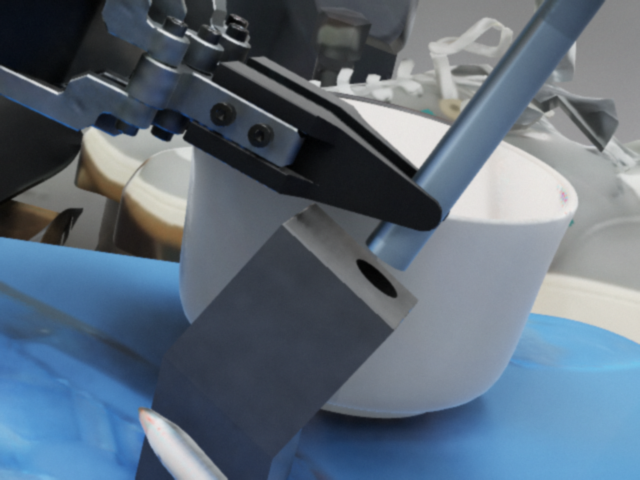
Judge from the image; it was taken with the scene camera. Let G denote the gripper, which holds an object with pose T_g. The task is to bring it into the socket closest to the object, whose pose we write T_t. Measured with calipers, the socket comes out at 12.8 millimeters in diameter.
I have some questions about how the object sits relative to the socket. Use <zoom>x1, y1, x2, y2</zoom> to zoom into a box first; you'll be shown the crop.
<zoom>300, 140, 510, 350</zoom>
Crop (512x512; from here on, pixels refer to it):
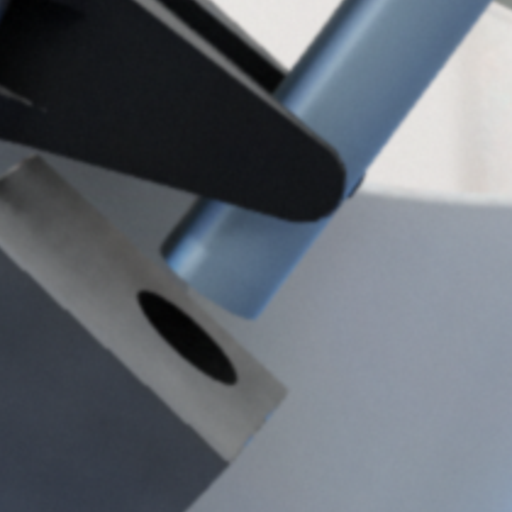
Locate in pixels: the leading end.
[208, 281]
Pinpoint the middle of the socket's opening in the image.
[187, 337]
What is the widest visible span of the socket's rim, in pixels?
133
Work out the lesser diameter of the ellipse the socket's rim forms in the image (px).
35
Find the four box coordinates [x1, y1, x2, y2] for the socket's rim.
[137, 291, 237, 384]
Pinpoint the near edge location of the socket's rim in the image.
[175, 350]
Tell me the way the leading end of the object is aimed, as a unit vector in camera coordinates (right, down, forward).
[-0.57, 0.78, 0.25]
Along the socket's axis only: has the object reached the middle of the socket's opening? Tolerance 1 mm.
no
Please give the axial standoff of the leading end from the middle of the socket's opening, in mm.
5.5
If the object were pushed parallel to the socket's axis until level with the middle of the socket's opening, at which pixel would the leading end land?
[171, 322]
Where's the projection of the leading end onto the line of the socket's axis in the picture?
[225, 297]
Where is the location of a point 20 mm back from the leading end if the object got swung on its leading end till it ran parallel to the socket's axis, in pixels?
[348, 132]
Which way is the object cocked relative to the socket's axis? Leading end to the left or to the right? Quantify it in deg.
6 deg right
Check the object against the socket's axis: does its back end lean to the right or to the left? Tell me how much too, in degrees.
6 deg left
